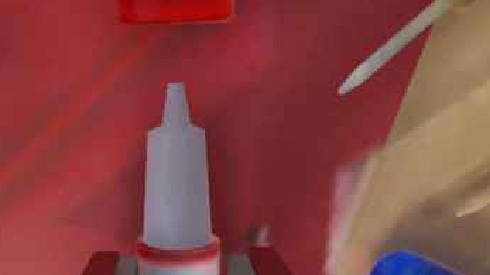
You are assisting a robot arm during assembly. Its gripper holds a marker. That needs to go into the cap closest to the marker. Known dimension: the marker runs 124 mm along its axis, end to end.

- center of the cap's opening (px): (175, 23)
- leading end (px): (176, 83)
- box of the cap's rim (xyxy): [126, 21, 224, 25]
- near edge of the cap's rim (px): (175, 23)
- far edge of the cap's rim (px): (175, 23)
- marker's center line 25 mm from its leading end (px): (176, 243)
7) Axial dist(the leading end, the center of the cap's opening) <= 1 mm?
no
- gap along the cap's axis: 7.8 mm
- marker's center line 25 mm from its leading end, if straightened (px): (178, 239)
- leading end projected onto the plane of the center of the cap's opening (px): (174, 23)
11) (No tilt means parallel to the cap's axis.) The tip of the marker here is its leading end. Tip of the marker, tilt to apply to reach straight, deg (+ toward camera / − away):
4.7°
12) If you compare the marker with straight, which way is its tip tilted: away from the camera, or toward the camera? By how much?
Away from the camera, 4.7 degrees
